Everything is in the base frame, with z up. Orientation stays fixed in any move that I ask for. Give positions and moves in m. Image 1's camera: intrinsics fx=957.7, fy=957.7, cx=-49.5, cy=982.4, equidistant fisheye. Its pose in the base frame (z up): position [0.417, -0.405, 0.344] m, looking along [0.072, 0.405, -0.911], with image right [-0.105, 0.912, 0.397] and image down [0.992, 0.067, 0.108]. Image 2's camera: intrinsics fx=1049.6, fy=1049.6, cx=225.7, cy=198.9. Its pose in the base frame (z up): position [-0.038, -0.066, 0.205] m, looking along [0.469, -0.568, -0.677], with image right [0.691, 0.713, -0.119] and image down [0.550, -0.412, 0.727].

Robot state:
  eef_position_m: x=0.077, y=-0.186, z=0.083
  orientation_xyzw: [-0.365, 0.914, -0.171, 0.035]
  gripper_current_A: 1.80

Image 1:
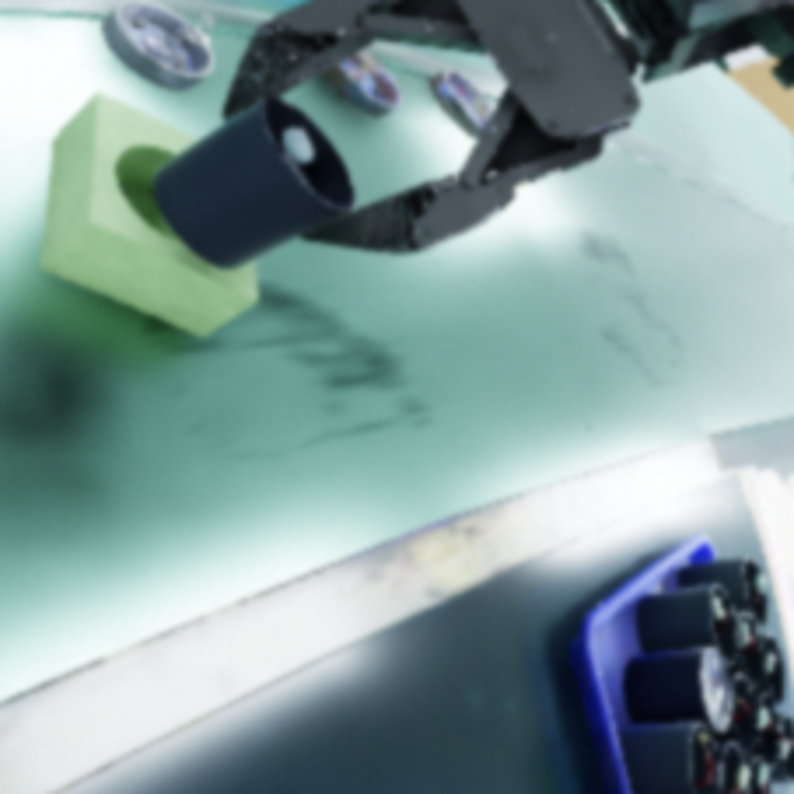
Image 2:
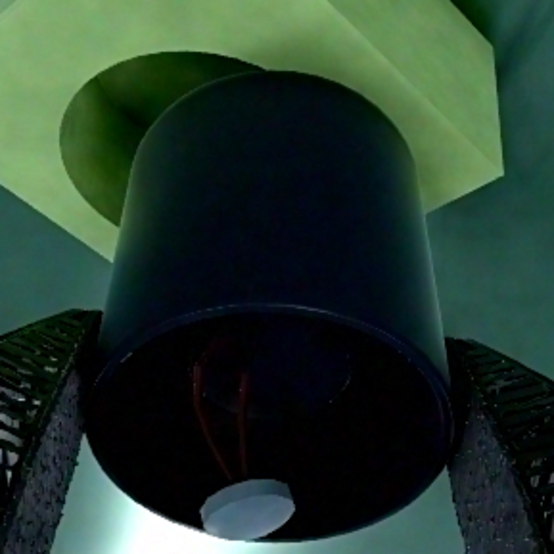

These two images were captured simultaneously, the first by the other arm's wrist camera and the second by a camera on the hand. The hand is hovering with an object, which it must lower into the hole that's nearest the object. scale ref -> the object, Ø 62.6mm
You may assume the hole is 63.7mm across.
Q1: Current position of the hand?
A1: x=0.077, y=-0.186, z=0.083
